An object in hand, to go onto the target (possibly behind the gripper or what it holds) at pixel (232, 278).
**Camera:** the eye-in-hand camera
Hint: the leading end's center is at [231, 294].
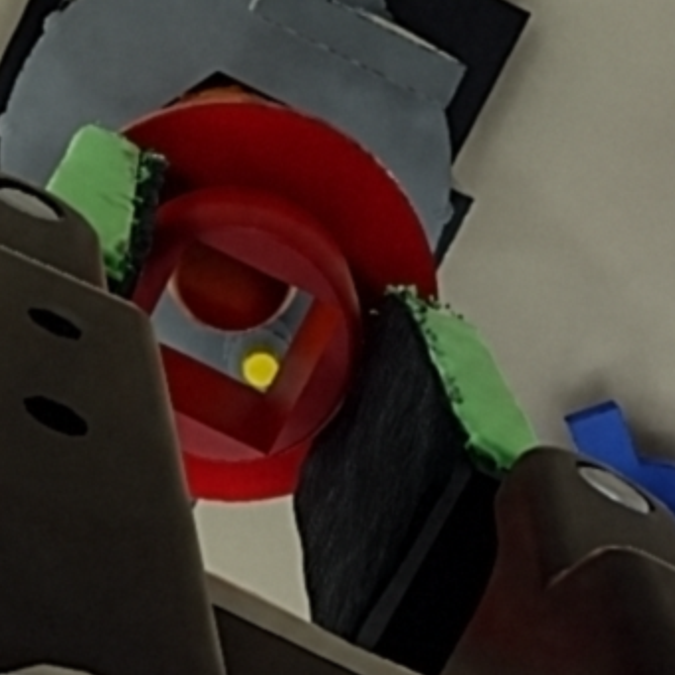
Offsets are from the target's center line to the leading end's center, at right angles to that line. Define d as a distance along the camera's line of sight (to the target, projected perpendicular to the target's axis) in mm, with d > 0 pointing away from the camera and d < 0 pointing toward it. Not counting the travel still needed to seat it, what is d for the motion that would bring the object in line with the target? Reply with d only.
-1.5
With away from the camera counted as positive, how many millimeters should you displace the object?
-1.5 mm
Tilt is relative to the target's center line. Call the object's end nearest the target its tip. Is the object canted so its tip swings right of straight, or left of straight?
Right
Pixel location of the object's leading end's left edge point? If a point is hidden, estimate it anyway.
[33, 308]
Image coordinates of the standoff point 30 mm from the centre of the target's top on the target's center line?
[241, 377]
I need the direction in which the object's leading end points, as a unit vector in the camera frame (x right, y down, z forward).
[0.06, -0.12, 0.99]
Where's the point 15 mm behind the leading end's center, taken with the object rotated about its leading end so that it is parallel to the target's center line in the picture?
[234, 341]
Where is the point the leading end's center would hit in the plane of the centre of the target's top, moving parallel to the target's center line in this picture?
[230, 293]
